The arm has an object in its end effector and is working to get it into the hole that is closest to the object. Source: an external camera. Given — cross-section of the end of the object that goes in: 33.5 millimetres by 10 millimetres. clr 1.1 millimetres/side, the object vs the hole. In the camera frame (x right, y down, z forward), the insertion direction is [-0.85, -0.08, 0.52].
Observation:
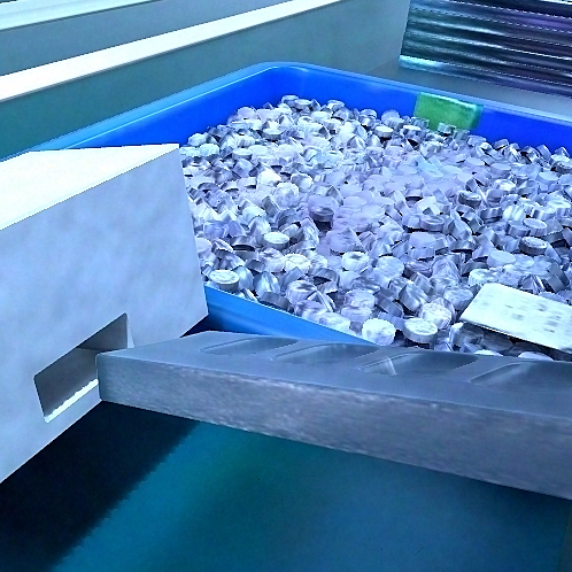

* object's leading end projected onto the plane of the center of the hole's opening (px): (85, 354)
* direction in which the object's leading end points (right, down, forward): [-0.68, -0.06, 0.73]
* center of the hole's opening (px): (88, 364)
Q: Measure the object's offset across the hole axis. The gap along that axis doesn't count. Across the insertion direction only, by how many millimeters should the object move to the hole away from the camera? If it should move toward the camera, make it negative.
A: +1.7 mm
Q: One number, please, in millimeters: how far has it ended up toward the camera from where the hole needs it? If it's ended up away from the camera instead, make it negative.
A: +1.7 mm
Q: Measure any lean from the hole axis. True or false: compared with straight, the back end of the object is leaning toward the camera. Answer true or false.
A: true
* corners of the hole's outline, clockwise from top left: (32, 376), (126, 311), (135, 354), (46, 423)
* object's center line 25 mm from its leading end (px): (235, 374)
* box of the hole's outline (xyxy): [32, 311, 135, 423]
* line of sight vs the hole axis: 50°
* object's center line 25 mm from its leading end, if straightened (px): (254, 375)
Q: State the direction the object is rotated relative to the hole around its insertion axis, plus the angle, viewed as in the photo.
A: clockwise, 15°
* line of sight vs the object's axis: 40°
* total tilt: 15°
